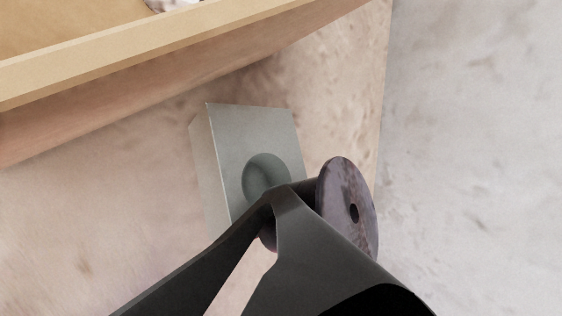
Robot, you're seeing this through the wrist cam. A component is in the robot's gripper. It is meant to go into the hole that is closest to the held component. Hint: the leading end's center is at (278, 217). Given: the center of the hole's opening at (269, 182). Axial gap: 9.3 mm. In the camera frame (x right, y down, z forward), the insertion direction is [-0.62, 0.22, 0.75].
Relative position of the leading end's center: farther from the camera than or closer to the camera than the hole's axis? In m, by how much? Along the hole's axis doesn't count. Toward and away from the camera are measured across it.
0.0019 m closer
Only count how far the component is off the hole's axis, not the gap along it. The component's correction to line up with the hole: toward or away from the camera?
Away
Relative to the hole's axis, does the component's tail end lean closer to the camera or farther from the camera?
Farther
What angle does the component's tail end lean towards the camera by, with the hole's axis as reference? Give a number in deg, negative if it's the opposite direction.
-7.0
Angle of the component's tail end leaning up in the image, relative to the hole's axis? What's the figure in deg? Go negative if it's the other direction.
+2.6
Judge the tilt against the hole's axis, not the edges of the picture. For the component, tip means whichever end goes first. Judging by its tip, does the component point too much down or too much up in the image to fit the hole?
down
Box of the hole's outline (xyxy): [241, 152, 291, 213]
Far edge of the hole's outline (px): (291, 181)
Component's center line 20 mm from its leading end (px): (307, 216)
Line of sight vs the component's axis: 44.3°
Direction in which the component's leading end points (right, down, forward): [-0.71, 0.25, 0.66]
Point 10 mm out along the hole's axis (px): (278, 180)
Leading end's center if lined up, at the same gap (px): (278, 180)
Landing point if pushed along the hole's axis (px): (269, 217)
